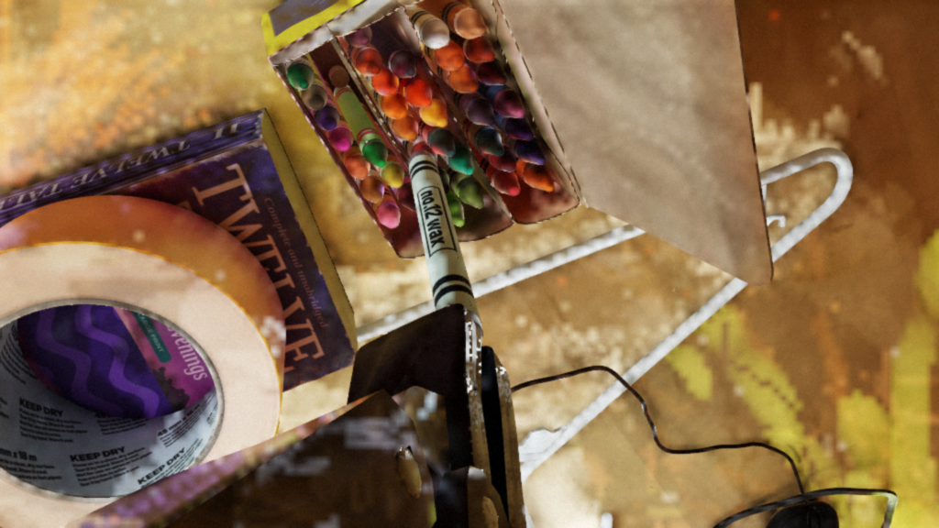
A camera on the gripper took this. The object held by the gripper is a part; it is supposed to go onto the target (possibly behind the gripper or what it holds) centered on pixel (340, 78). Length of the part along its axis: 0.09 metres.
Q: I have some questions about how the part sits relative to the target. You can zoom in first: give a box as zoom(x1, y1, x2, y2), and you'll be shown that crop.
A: zoom(260, 60, 490, 290)
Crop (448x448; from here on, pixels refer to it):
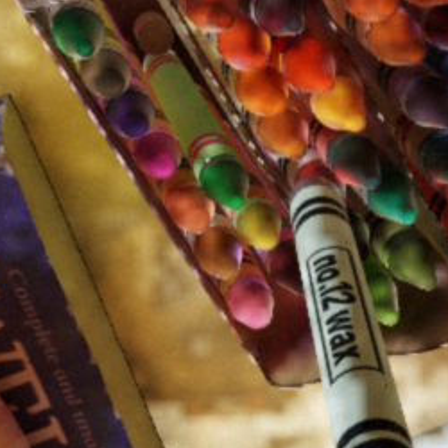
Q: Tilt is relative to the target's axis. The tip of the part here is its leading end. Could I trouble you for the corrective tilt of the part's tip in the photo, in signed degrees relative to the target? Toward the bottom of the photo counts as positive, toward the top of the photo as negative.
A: +3°
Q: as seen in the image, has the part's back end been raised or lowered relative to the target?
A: it's been lowered.
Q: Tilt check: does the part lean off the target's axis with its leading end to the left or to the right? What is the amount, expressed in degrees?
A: 8° right
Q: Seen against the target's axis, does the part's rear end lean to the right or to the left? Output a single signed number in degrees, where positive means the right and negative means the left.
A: -8
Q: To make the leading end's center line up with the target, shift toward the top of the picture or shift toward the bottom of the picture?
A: Up
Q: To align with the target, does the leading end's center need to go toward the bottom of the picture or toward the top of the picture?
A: Up
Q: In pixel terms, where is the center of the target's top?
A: [155, 37]
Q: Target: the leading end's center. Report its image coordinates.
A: [315, 200]
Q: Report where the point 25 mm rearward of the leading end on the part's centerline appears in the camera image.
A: [332, 275]
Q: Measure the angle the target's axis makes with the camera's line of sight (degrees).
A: 14
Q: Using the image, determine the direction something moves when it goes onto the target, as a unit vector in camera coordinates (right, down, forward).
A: [-0.29, -0.45, 0.85]
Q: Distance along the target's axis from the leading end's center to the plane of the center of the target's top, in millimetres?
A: Unclear from nearly end-on: about 76 to 105 mm. A side view would settle it.
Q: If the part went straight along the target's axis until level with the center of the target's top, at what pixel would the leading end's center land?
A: [207, 47]
